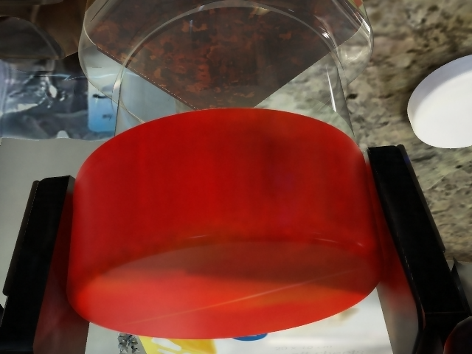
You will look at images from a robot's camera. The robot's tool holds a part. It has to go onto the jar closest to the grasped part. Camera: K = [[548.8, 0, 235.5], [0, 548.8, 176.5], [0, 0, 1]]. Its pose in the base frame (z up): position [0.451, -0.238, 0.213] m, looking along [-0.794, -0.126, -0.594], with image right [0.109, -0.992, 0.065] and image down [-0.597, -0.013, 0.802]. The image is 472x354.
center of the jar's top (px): (234,174)
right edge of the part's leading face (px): (363,180)
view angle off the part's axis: 61°
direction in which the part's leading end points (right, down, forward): [-0.08, -0.86, 0.51]
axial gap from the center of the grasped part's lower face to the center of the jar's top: 5.6 mm
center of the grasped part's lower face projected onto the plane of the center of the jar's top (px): (220,169)
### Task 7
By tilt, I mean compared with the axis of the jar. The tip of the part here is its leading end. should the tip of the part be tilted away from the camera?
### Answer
yes
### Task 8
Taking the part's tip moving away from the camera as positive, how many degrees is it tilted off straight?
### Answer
-6°
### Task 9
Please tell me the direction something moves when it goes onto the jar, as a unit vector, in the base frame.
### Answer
[0.00, 0.00, -1.00]
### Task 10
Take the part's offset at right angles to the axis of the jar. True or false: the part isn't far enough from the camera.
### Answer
True
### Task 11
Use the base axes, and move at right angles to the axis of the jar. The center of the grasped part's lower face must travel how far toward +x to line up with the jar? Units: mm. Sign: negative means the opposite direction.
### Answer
-1.8
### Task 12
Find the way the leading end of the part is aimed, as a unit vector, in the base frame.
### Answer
[0.10, 0.02, -0.99]
